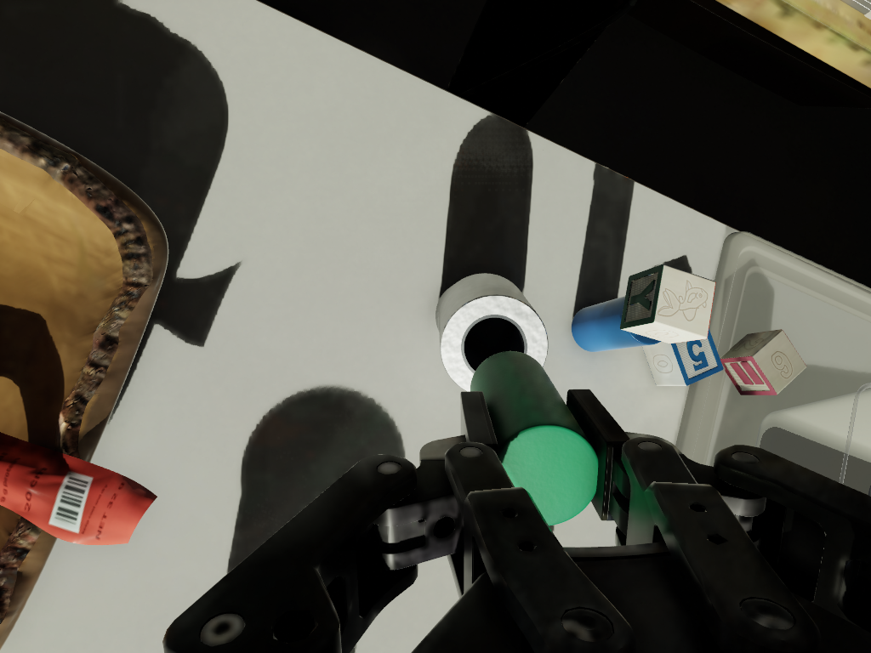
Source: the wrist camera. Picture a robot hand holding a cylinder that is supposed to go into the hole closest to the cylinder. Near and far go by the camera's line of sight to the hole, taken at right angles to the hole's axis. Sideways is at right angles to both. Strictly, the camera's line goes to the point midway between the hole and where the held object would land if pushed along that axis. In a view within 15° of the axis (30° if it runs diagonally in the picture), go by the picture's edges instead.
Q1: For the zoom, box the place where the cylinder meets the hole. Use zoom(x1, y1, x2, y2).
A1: zoom(310, 200, 630, 520)
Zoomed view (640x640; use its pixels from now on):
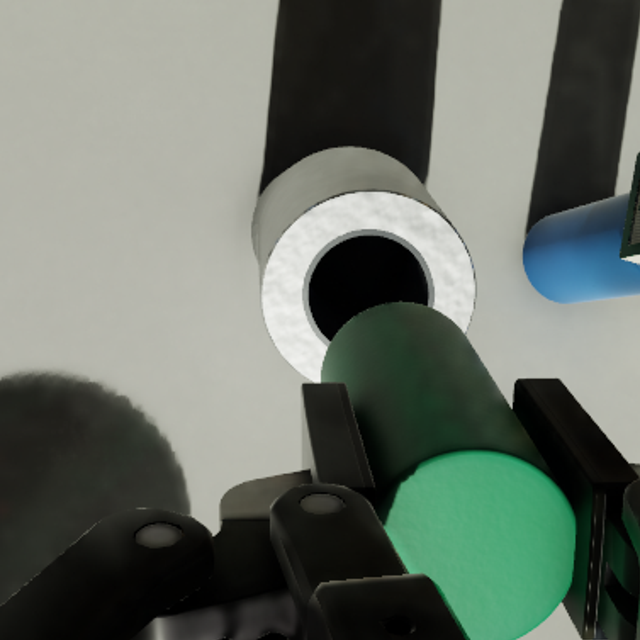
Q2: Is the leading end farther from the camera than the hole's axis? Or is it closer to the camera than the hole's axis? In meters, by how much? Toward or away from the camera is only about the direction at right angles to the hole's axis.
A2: closer, 0.0074 m
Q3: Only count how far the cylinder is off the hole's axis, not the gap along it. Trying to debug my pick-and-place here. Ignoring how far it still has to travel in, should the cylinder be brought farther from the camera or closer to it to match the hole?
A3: Farther
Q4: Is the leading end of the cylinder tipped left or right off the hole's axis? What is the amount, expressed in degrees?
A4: left, 1.1°
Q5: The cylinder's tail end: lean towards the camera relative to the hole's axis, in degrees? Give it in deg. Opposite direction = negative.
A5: 0.9
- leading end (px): [398, 378]
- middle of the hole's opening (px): [368, 295]
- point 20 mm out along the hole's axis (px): [378, 322]
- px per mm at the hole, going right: 4.1
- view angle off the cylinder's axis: 22.5°
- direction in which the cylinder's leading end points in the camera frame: [-0.02, -0.25, 0.97]
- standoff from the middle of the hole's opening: 0.0704 m
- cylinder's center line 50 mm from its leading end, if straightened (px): [447, 515]
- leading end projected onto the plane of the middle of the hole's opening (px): [359, 268]
